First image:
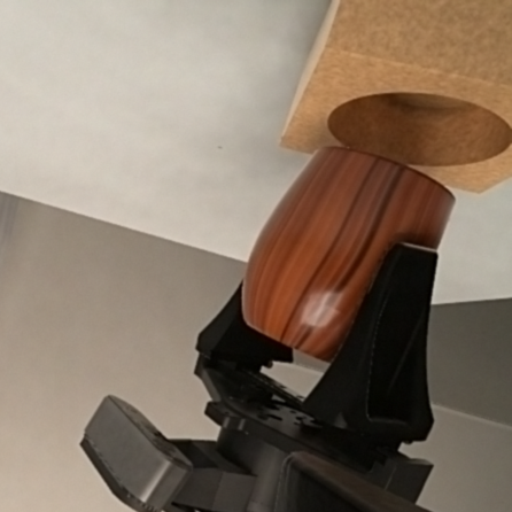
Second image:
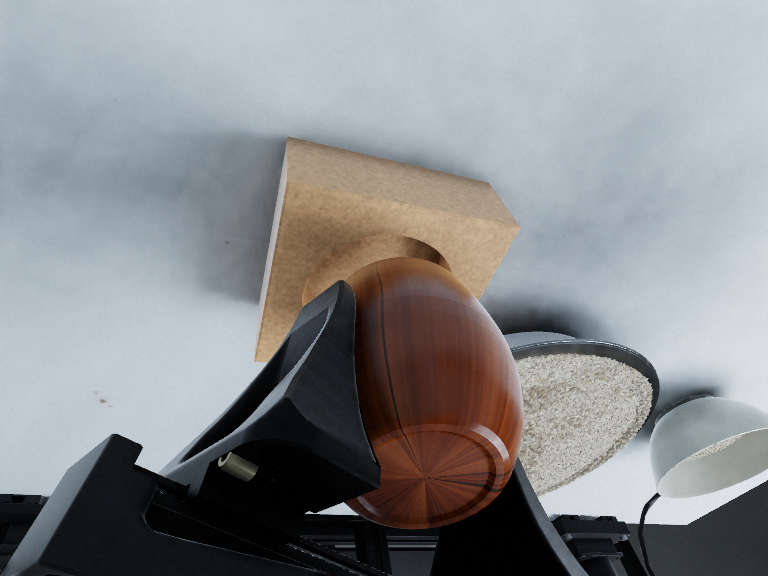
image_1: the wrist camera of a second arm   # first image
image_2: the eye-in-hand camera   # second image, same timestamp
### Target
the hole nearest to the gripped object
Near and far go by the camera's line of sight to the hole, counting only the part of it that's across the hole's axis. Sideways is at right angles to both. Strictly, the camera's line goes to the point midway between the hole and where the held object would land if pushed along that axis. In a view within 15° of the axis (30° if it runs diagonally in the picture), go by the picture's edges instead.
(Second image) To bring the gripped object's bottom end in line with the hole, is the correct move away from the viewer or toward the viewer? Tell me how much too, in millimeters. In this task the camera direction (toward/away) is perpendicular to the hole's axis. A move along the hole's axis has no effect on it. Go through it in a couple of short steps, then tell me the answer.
The second image: leading end at [399, 320], hole at [379, 298]
The first image: leading end at [384, 175], hole at [413, 133]
Let g be the gap along the axis, d the offset away from the second image's camera, and s the offset to the right in the second image
s ≈ 6.7 mm
In the second image it looks 11.2 mm out along the axis: 0.68 g + 0.73 d - 0.02 s = 11.2
In the first image it looks 17.5 mm out along the axis: 0.93 g - 0.09 d - 0.35 s = 17.5
Solving: g = 21.0 mm, d = -4.0 mm
Answer: away, 4.0 mm
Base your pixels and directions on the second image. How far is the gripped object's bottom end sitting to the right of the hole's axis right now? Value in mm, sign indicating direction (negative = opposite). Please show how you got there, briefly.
Leading end at [399, 320], hole at [379, 298]
Gap along the axis ≈ 20.9 mm
Pushed straight in, it lands at [391, 289]
Its miss has a component of 13.8 px to the right
Scale that way ≈ 2.06 px/mm
Offset = 13.8 / 2.06 = 6.7 mm
Answer: 6.7
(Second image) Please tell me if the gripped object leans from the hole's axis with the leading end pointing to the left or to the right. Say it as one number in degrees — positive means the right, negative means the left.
4
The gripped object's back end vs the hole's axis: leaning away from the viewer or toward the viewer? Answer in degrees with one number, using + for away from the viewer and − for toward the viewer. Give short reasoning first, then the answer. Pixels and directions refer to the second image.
If it were straight, the gripped object would be seen about 46° from end-on
It's seen about 34° from end-on
Its back end leans 46 - 34 = 12° toward the viewer, so its leading end points away from the viewer
Answer: -12
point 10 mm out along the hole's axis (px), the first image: [405, 156]
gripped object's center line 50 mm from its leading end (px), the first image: [324, 282]
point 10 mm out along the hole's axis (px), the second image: [382, 312]
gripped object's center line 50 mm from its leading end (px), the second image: [412, 400]
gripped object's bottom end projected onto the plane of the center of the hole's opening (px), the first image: [401, 126]
